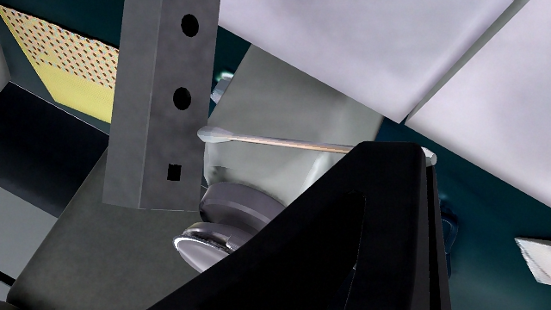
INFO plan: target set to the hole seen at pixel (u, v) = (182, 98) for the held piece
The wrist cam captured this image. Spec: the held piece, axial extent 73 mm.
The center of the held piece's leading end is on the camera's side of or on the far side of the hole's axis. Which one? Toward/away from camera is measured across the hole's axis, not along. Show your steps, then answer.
Leading end at [200, 133], hole at [182, 98]
Gap along the axis ≈ 1.7 mm
Pushed straight in, it lands at [196, 133]
Its miss has a component of 14.0 px away from the camera
Scale that way ≈ 2.83 px/mm
Offset = 14.0 / 2.83 = 4.9 mm
So: Far side
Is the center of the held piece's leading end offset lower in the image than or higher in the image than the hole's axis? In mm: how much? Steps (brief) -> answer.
Leading end at [200, 133], hole at [182, 98]
Gap along the axis ≈ 1.7 mm
Pushed straight in, it lands at [196, 133]
Its miss has a component of 34.3 px down in the image
Scale that way ≈ 3.65 px/mm
Offset = 34.3 / 3.65 = 9.4 mm
So: Lower, 9.4 mm
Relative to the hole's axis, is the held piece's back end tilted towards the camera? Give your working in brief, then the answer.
If it were straight, the held piece would be seen about 41° from end-on
It's seen about 39° from end-on
Its back end leans 41 - 39 = 2° towards the camera, so its leading end points away from the camera
So: Yes
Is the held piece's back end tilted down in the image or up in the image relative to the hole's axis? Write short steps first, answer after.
Leading end at [200, 133]
50 mm back along its center line: [342, 149]
If it were straight, that would be at [347, 138]
The difference has a component of 10.8 px down in the image
At about 4.49 px/mm, that's 10.8 / 4.49 = 2.4 mm
Its back end leans asin(2.4 / 50) = 3° that way, so its leading end points up in the image
So: Down
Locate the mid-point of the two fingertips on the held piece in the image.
[398, 151]
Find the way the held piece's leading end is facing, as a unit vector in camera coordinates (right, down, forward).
[-0.71, -0.09, 0.70]
